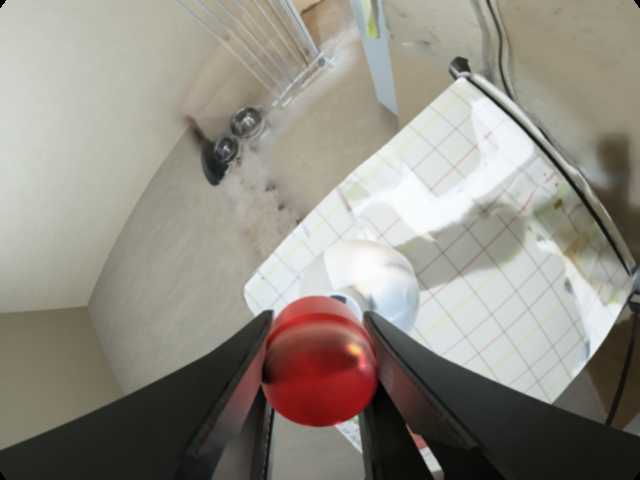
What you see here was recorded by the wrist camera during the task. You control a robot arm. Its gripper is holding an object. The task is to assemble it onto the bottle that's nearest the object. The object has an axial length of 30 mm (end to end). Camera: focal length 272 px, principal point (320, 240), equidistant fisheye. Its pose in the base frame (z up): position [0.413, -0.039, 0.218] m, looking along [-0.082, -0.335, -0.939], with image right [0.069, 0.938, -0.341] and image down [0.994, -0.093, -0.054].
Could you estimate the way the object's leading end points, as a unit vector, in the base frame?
[-0.08, -0.37, -0.92]
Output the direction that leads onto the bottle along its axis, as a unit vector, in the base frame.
[0.00, 0.00, -1.00]
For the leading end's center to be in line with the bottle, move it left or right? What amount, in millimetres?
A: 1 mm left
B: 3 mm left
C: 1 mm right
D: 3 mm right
B
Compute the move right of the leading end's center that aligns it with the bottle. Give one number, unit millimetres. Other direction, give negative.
-3
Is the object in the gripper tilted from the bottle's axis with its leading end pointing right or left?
Left
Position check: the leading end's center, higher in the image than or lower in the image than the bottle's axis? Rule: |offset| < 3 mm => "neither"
neither
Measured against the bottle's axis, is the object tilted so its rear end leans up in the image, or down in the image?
Down
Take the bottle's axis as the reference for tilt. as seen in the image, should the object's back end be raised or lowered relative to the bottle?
it should be raised.
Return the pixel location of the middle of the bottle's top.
(336, 317)
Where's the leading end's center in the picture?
(316, 338)
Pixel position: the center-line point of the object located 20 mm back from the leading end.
(319, 366)
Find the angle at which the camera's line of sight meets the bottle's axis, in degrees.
21 deg
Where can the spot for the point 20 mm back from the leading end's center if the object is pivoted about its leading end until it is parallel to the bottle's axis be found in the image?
(288, 360)
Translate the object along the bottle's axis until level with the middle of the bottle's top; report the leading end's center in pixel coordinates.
(343, 317)
